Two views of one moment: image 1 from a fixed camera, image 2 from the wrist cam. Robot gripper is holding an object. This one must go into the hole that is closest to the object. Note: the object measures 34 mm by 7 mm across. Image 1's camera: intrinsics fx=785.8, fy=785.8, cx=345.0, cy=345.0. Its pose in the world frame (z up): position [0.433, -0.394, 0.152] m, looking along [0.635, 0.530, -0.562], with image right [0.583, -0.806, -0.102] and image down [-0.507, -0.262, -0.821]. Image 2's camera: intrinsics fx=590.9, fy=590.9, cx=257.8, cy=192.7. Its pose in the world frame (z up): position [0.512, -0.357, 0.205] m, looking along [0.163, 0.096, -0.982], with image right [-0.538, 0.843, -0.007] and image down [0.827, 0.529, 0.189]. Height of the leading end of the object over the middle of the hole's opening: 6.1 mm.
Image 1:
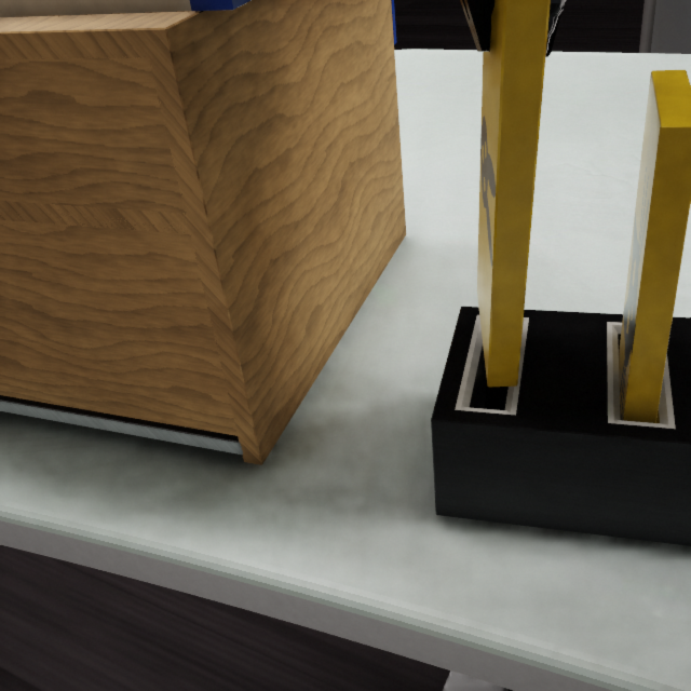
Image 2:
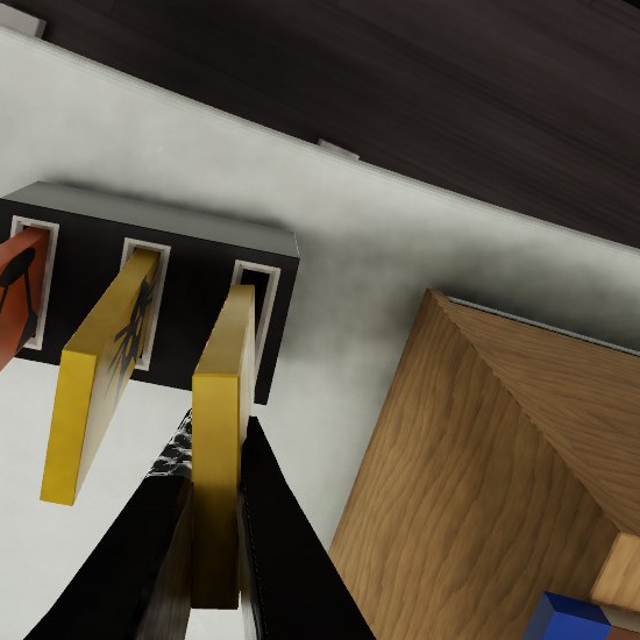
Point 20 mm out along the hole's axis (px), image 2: (243, 356)
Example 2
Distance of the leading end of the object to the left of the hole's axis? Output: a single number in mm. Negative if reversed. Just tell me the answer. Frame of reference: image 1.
0
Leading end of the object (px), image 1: (496, 335)
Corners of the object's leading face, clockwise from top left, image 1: (476, 290), (503, 289), (517, 387), (487, 388)
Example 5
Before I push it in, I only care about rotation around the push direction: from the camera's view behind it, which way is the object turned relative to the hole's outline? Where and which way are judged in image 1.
Counterclockwise
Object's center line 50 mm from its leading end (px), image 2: (232, 396)
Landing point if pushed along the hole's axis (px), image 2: (243, 332)
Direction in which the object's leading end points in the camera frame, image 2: [0.02, 0.01, 1.00]
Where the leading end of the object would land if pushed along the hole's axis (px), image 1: (495, 355)
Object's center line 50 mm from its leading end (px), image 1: (504, 164)
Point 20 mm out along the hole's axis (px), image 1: (495, 292)
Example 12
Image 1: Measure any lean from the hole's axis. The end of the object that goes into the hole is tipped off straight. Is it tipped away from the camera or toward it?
away
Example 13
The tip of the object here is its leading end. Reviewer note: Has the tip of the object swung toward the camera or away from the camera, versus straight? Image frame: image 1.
The tip has swung 11° away from the camera.
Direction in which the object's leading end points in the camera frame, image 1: [0.10, 0.69, 0.72]
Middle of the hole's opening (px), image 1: (494, 360)
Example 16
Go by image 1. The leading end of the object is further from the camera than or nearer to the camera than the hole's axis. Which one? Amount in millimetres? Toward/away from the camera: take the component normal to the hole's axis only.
Further, 2 mm
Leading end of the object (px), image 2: (242, 341)
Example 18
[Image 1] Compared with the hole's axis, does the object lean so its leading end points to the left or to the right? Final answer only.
Left
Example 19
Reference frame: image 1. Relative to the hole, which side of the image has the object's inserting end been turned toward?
Left
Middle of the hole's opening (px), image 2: (245, 326)
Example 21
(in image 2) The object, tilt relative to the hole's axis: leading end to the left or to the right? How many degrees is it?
Right, 1°
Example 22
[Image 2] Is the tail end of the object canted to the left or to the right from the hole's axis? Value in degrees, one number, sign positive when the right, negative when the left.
-1
